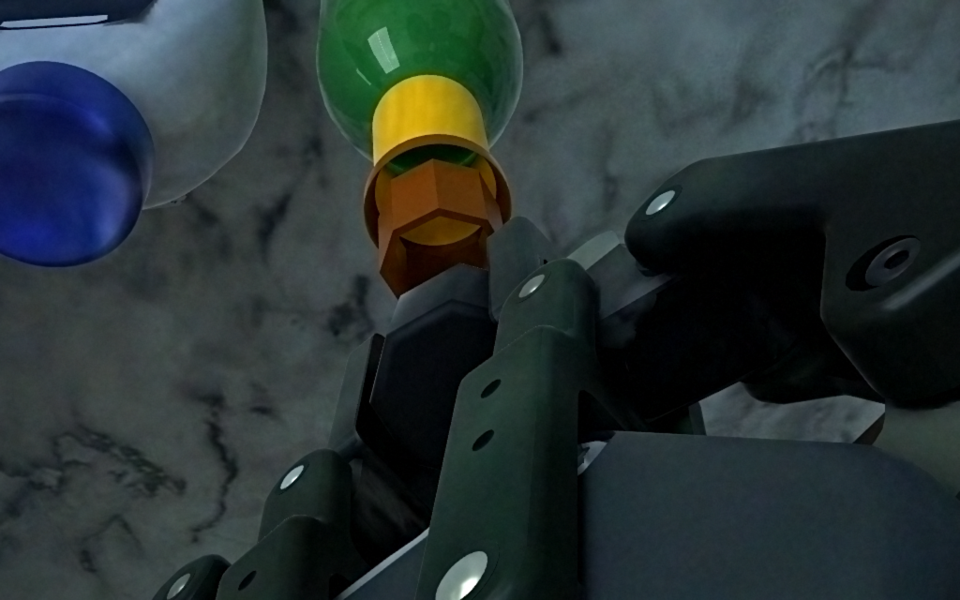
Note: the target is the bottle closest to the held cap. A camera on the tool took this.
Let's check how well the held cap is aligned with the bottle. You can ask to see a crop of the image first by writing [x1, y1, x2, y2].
[290, 160, 650, 520]
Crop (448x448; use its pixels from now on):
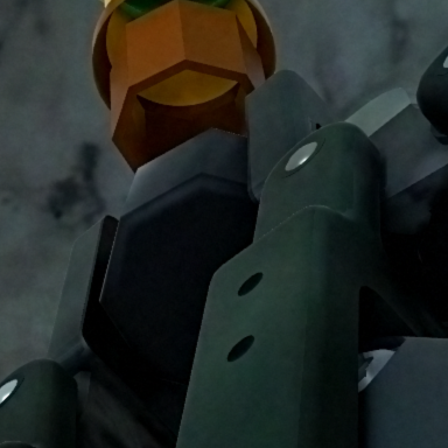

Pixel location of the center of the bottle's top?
(193, 130)

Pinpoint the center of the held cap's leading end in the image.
(227, 227)

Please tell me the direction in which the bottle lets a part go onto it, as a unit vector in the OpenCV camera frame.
[-0.09, -0.55, 0.83]

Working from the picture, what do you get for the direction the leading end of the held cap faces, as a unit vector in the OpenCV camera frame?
[0.04, -0.30, 0.95]

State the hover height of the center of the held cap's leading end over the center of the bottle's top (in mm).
18 mm

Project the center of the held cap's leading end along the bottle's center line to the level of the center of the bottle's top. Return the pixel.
(215, 149)

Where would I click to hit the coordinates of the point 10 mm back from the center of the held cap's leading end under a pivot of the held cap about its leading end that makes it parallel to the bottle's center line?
(234, 276)

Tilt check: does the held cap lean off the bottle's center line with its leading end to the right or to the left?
Right

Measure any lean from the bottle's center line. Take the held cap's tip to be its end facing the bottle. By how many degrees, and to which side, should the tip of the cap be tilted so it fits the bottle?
6° to the left

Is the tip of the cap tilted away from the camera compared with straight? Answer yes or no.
yes

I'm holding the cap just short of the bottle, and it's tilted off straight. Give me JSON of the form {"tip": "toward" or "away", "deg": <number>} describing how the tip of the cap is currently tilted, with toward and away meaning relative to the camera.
{"tip": "away", "deg": 17}

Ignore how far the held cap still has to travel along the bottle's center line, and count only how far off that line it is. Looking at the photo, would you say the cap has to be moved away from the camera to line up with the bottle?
No

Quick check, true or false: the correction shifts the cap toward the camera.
True
